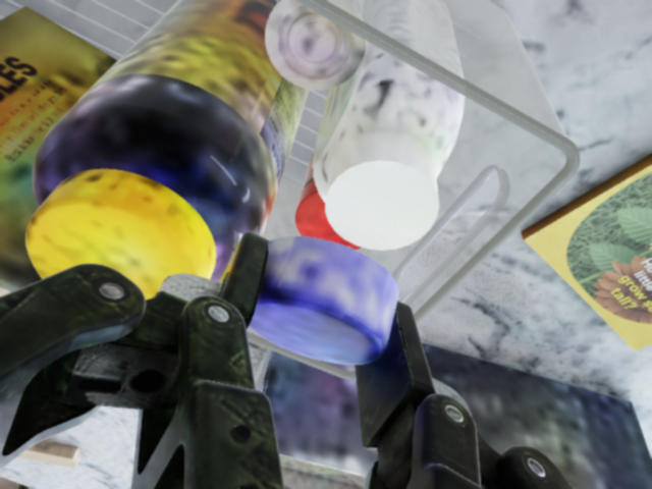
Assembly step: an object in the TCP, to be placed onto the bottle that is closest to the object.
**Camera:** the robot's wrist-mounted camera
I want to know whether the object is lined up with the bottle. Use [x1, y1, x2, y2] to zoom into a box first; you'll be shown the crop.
[220, 50, 570, 400]
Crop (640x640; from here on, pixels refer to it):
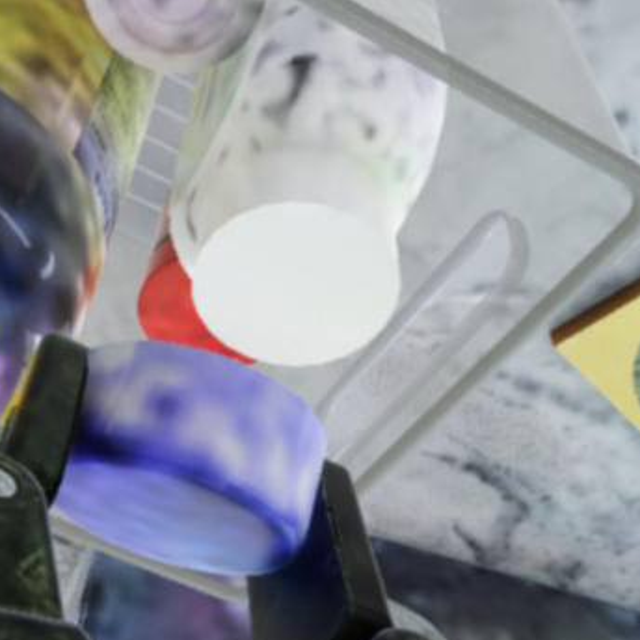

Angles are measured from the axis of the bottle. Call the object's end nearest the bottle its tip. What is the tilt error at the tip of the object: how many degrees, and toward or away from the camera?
18° toward the camera

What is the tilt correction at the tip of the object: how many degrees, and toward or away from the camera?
18° away from the camera
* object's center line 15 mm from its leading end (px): x=166, y=506
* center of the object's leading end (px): x=196, y=413
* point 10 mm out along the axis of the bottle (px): x=292, y=327
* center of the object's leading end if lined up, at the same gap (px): x=285, y=429
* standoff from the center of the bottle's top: 33 mm
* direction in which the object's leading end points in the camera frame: [0.28, -0.83, 0.48]

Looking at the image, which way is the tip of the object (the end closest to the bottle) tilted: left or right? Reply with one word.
right

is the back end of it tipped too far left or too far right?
left
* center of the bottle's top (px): x=294, y=290
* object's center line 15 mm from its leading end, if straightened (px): x=184, y=491
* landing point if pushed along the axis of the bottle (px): x=218, y=277
